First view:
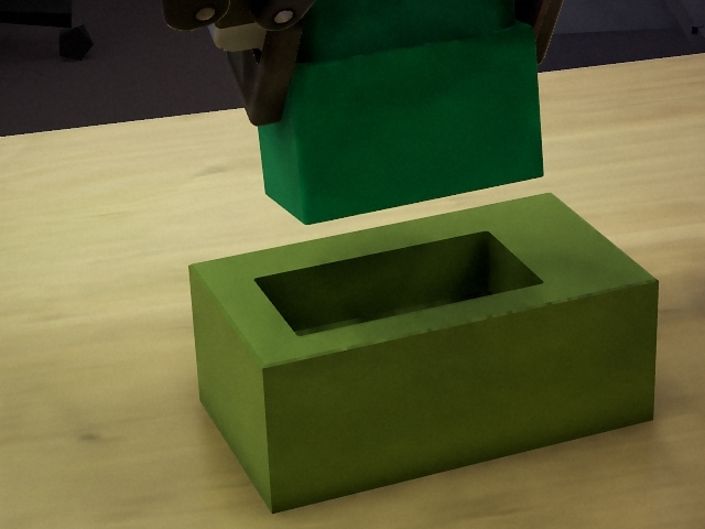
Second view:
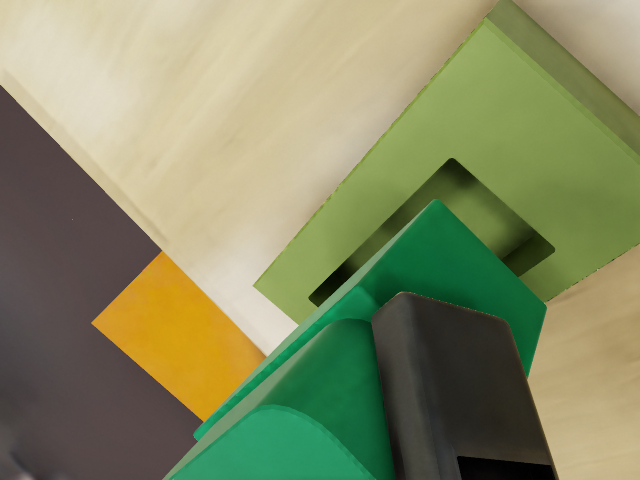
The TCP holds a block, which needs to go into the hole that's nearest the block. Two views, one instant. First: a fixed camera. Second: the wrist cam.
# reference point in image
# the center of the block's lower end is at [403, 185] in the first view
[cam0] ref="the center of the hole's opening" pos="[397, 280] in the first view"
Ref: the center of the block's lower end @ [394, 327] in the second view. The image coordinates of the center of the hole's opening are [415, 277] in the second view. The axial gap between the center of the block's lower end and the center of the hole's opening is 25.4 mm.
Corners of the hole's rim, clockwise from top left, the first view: [252, 278], [487, 230], [545, 283], [297, 336]
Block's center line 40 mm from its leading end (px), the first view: [389, 26]
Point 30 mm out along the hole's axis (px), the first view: [394, 171]
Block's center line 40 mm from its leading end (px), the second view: [310, 447]
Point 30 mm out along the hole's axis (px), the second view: [385, 347]
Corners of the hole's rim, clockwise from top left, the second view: [306, 298], [451, 156], [557, 250], [388, 367]
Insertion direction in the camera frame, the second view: [0.38, -0.49, 0.79]
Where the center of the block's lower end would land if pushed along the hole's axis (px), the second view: [418, 269]
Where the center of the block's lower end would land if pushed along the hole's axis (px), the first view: [406, 277]
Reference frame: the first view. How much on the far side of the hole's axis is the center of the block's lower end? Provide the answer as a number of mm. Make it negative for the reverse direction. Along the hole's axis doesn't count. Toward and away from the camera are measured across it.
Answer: 2
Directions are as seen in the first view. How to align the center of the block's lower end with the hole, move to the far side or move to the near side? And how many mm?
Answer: Near side, 2 mm
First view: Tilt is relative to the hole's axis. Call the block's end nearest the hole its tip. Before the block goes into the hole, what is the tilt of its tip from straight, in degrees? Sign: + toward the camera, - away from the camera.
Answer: +7°
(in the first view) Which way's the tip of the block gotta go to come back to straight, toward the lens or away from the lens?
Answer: Away
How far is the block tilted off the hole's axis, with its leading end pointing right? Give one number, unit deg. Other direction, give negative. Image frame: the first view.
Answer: 3
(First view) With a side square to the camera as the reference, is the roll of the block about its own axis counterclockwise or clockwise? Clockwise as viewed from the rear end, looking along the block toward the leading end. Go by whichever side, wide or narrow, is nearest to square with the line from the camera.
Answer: Counterclockwise
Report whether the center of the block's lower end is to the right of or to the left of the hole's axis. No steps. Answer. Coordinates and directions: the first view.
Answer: Right
